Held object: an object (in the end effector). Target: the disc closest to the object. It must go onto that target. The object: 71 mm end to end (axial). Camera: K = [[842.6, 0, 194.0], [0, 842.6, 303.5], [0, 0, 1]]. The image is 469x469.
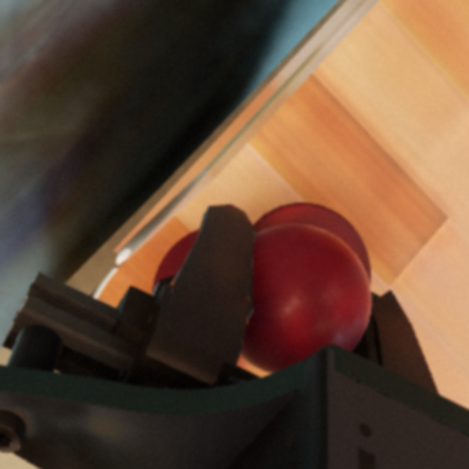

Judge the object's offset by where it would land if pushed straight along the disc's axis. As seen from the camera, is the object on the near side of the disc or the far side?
near
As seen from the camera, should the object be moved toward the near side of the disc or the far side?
far
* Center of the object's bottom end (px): (222, 298)
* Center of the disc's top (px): (305, 275)
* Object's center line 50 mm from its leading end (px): (286, 300)
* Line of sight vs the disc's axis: 21°
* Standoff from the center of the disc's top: 0.9 mm
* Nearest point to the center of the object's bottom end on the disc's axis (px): (306, 275)
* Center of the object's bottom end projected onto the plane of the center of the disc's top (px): (222, 298)
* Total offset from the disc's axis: 24.3 mm
